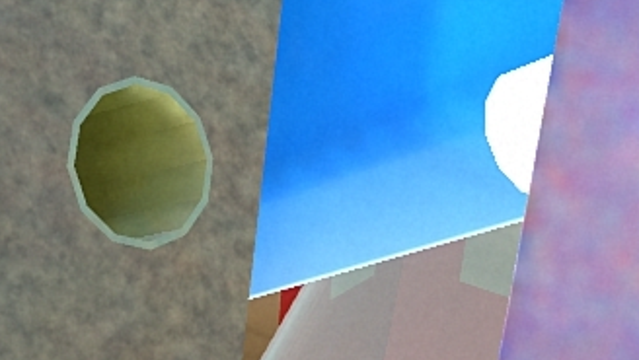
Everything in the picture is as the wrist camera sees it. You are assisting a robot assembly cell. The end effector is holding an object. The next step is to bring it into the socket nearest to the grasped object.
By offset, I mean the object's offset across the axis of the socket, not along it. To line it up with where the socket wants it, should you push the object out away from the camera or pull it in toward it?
Pull in
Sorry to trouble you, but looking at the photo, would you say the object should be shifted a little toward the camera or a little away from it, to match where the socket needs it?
toward
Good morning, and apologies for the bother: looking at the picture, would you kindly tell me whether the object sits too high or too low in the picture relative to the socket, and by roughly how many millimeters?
Too low, by 3 mm
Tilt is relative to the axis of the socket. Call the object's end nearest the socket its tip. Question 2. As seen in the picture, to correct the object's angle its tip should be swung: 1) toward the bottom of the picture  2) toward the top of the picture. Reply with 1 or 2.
2
